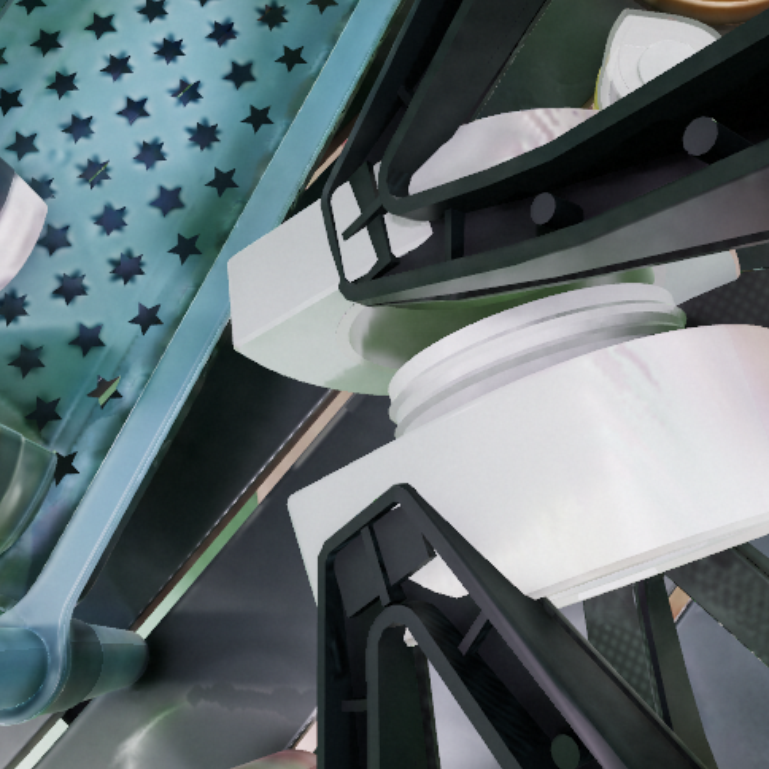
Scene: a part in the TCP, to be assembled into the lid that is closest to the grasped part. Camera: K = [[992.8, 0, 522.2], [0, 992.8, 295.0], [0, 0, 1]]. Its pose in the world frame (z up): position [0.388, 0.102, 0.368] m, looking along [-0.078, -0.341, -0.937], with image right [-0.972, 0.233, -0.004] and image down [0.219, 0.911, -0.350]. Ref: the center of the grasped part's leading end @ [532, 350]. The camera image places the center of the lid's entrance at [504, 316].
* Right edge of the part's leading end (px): [672, 304]
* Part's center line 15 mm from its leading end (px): [573, 469]
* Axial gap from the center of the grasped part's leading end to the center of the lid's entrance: 0.0053 m
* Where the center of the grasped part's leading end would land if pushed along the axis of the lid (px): [523, 310]
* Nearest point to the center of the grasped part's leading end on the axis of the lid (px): [513, 356]
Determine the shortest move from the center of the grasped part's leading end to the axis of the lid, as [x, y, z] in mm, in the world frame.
[2.4, 0.0, -0.8]
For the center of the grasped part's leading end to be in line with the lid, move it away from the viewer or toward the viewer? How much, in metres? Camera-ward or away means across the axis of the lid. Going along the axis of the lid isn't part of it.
0.0006 m away
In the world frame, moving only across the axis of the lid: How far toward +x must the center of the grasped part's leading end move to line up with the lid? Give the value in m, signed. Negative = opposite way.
0.0024
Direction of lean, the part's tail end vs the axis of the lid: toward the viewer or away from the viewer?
Away
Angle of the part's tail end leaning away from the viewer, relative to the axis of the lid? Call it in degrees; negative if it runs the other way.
3
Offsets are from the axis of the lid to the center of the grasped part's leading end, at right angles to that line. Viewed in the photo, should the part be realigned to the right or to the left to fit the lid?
Left
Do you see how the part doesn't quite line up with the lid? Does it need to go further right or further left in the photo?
It needs to go further left.
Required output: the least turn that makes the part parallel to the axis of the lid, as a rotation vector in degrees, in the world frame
[3, 0, -6]
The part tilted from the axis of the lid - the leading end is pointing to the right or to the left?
Left
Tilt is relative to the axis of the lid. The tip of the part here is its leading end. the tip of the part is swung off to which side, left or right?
left
